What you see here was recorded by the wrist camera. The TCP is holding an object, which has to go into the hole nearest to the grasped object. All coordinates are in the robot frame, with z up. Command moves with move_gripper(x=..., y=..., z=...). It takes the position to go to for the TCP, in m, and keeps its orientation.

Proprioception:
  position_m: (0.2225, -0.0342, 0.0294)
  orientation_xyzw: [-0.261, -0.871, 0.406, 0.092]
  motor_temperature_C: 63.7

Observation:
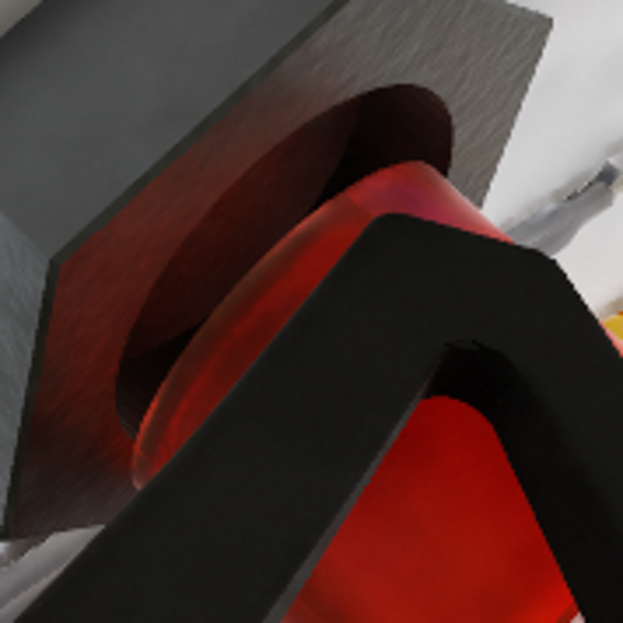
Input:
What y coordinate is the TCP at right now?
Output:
-0.0342 m

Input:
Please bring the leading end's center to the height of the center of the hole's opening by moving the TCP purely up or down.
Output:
move_gripper(x=0.2225, y=-0.0342, z=0.0275)
